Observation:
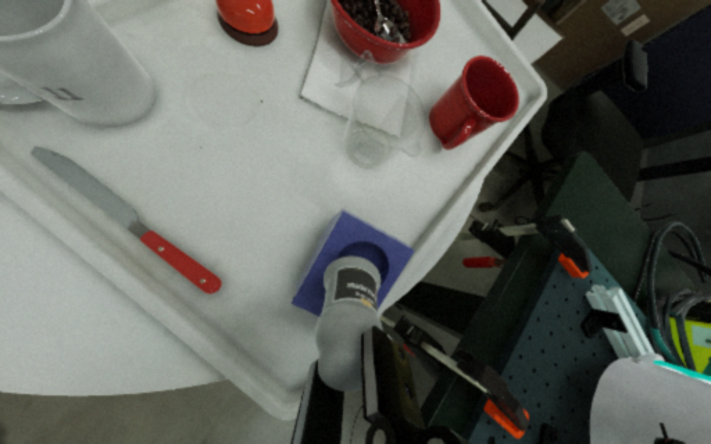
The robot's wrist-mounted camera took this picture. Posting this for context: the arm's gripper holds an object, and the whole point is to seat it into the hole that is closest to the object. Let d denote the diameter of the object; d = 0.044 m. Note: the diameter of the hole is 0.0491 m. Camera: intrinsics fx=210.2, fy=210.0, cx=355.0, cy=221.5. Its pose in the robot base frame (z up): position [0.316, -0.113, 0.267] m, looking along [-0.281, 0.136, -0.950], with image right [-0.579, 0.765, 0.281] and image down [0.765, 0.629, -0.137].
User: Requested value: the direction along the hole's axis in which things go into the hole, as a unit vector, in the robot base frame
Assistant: [-0.38, -0.02, -0.92]

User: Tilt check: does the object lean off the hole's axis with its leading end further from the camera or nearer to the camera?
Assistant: nearer

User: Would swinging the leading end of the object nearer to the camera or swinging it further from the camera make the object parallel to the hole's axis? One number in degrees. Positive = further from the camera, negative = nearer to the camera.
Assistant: 12.8

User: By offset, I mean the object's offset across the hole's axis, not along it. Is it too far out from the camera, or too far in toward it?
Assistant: Too far in toward the camera, 2.2 mm.

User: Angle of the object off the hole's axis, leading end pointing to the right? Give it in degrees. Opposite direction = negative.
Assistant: 6.5

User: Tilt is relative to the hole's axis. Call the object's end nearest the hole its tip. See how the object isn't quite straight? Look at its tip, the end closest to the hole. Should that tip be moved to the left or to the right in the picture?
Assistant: Left

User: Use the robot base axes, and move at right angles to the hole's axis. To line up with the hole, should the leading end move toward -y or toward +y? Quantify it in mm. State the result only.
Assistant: +y, 8.0 mm

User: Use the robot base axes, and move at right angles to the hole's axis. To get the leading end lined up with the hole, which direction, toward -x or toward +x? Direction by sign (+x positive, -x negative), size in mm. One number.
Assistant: -5.3
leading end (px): (352, 279)
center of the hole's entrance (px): (361, 267)
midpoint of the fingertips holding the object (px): (351, 350)
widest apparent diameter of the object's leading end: 56 px
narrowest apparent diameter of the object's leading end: 45 px
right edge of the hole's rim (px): (388, 263)
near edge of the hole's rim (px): (357, 241)
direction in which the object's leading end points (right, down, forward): [0.02, -0.41, 0.91]
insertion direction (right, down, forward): [-0.06, -0.18, 0.98]
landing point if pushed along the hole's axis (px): (351, 267)
